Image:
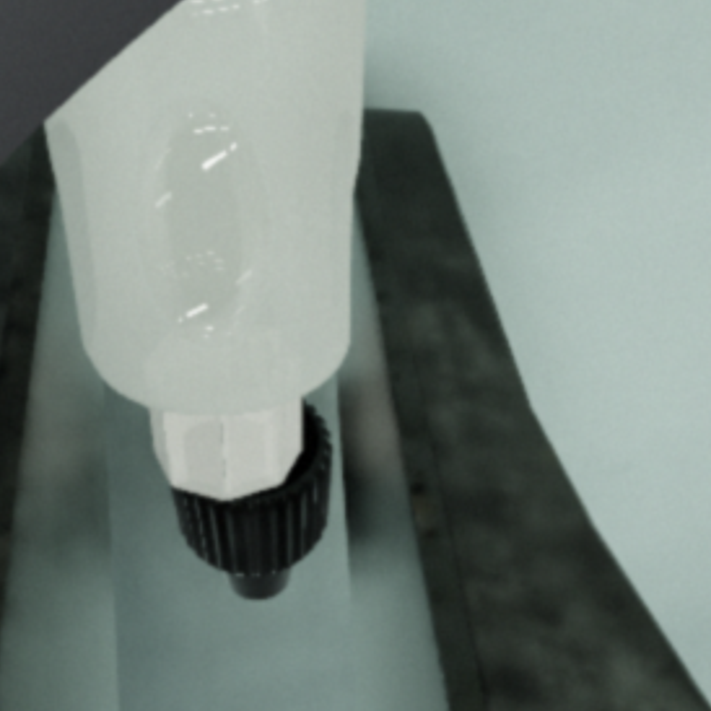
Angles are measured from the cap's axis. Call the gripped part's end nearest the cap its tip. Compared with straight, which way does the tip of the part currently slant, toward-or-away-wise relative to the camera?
Toward the camera

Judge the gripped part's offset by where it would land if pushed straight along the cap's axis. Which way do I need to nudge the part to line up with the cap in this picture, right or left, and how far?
Right, 2 mm

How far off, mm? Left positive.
2 mm

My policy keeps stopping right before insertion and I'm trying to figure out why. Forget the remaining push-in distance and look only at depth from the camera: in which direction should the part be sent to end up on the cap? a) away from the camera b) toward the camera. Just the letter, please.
a

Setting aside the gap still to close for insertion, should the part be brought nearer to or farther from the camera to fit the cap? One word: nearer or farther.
farther

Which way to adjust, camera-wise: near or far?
Far.
